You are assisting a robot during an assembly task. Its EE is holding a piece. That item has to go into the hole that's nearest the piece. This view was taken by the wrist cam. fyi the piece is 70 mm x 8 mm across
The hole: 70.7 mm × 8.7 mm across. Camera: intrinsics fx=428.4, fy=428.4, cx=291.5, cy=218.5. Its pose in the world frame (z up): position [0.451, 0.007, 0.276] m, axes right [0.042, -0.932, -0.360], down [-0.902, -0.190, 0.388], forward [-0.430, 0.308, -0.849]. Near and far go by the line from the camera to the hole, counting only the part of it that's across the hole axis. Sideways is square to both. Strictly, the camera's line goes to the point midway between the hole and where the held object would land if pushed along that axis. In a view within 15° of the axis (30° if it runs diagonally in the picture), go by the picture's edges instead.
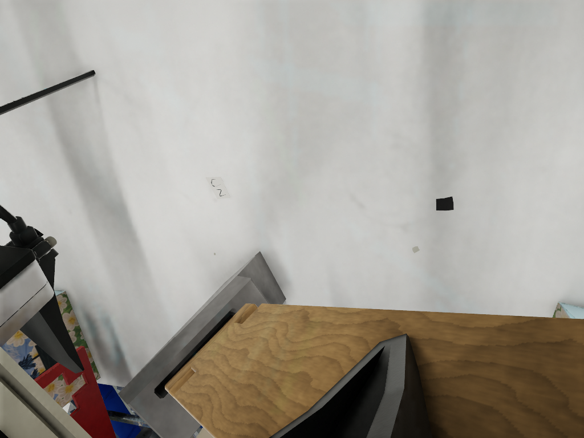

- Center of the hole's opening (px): [199, 350]
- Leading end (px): [211, 346]
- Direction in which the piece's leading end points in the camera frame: [-0.46, 0.15, 0.88]
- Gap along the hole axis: 14 mm
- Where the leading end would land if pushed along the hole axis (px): [201, 341]
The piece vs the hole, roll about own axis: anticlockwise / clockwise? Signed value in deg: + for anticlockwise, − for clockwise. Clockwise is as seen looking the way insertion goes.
-0.3
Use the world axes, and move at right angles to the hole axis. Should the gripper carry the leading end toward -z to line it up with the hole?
No
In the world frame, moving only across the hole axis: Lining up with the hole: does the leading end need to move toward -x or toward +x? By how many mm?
-x, 5 mm
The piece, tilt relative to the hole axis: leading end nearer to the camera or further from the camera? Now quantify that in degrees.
Further, 11.4°
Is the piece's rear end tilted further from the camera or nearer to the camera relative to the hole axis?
Nearer
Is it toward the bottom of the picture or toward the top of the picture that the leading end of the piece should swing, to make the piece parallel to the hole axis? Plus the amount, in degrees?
Up, 1.4°
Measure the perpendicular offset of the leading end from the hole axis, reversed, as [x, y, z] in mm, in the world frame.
[-4.8, -0.5, 3.3]
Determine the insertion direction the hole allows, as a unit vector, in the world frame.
[-0.40, 0.80, -0.46]
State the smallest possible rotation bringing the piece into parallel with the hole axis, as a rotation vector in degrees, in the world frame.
[6, -2, -9]
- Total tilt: 11.5°
